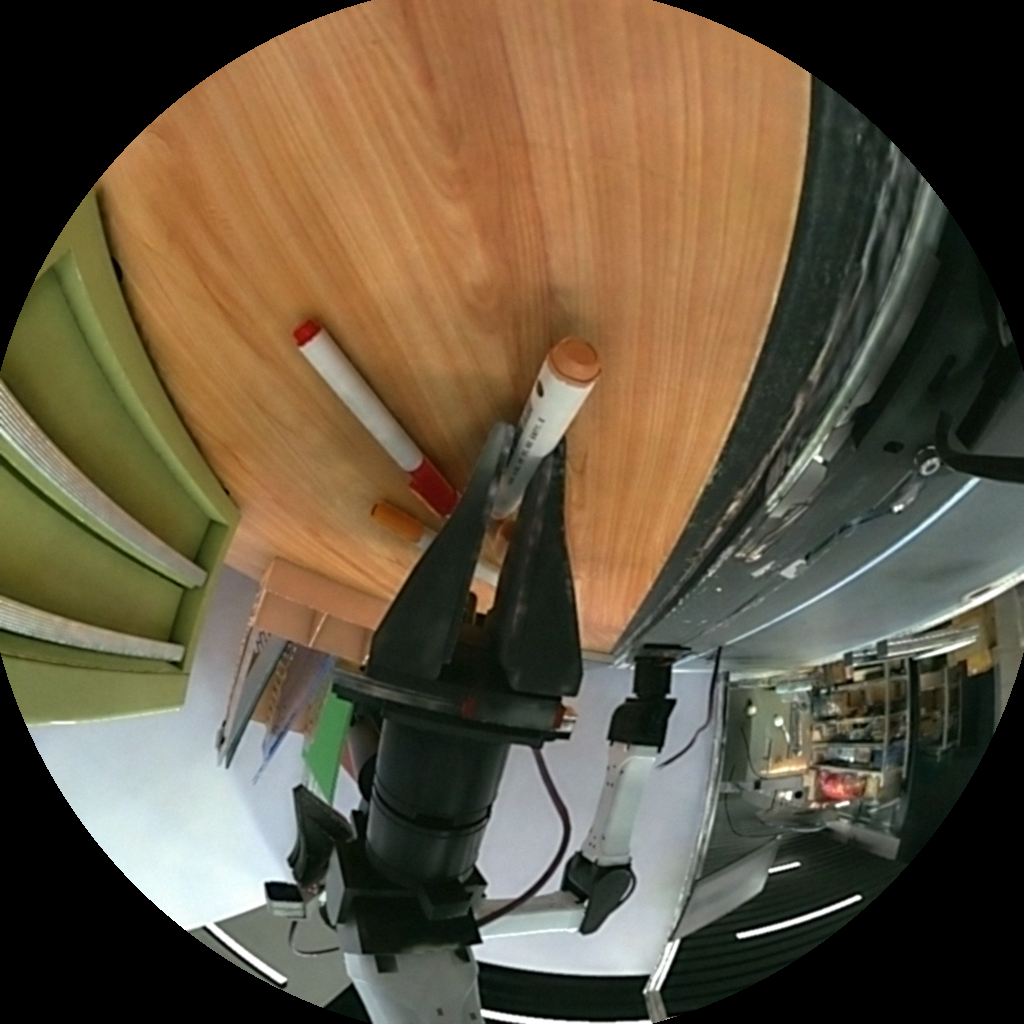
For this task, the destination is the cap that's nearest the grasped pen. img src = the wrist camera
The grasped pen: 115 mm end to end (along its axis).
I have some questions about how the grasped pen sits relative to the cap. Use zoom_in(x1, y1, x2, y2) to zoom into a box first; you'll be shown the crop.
zoom_in(430, 460, 540, 570)
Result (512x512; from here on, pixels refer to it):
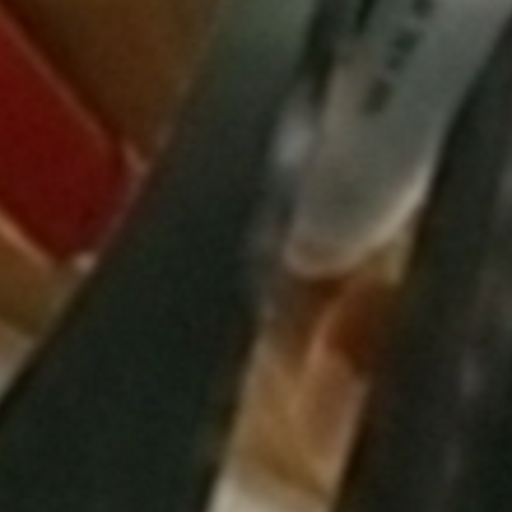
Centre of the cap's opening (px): (377, 329)
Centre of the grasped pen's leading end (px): (300, 271)
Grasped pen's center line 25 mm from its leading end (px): (343, 186)
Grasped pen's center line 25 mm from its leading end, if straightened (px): (331, 156)
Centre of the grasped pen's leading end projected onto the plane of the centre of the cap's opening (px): (291, 304)
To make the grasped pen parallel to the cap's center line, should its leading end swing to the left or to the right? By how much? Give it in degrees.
5° right
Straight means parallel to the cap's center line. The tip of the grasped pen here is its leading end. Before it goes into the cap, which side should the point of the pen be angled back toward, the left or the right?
It should be angled back toward the right.
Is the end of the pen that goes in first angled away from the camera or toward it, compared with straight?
away
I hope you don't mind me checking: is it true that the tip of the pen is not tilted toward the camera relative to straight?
Yes
